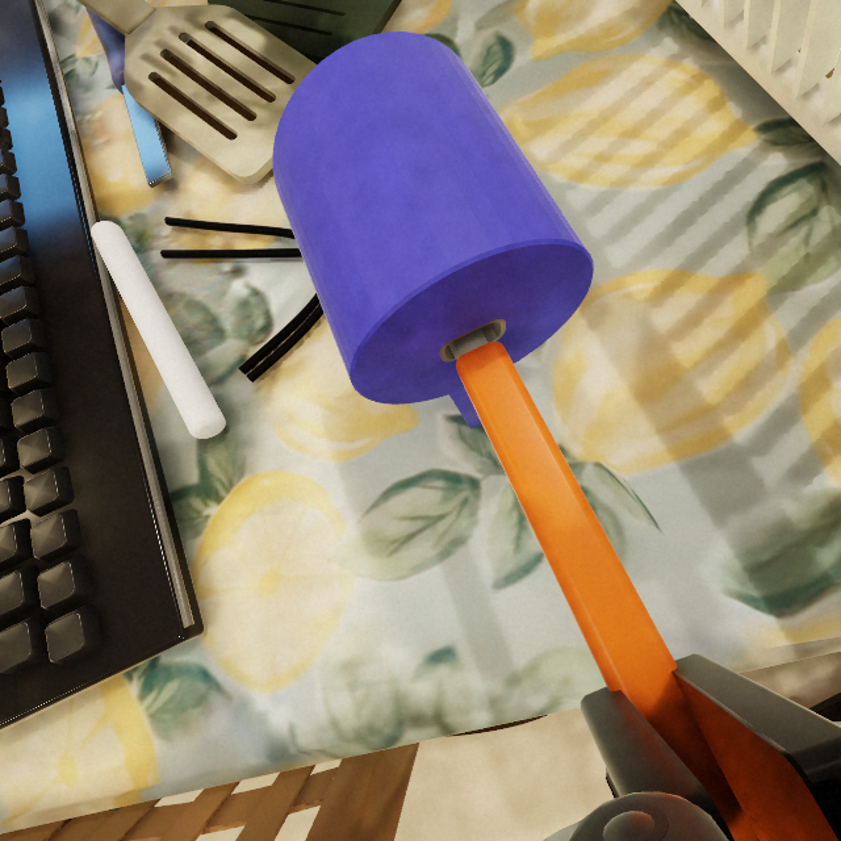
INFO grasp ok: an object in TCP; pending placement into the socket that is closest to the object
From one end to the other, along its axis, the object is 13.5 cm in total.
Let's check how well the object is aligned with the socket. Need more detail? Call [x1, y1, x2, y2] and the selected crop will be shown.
[370, 290, 580, 500]
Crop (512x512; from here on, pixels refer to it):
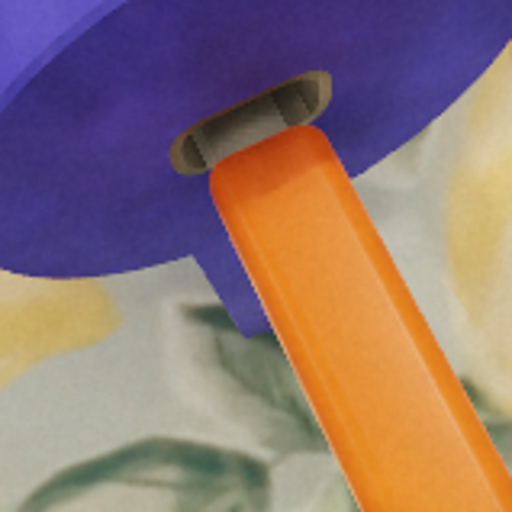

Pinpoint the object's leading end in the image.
(259,150)

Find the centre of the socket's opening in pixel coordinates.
(251,125)

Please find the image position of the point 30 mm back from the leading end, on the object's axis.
(416,460)

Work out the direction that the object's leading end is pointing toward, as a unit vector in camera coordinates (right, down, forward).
[-0.36, -0.86, 0.37]

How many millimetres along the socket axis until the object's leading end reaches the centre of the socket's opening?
1.8 mm

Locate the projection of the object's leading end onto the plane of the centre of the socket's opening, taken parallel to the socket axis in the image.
(250,133)

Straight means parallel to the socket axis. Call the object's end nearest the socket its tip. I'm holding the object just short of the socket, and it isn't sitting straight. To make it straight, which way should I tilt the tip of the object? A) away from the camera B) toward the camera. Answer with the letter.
B

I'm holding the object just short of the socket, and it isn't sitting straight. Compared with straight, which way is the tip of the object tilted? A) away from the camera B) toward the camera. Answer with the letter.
A

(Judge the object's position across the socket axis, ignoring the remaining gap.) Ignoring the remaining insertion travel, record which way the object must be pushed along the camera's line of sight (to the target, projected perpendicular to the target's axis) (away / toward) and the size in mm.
Toward, 1.5 mm

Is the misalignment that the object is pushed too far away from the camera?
Yes
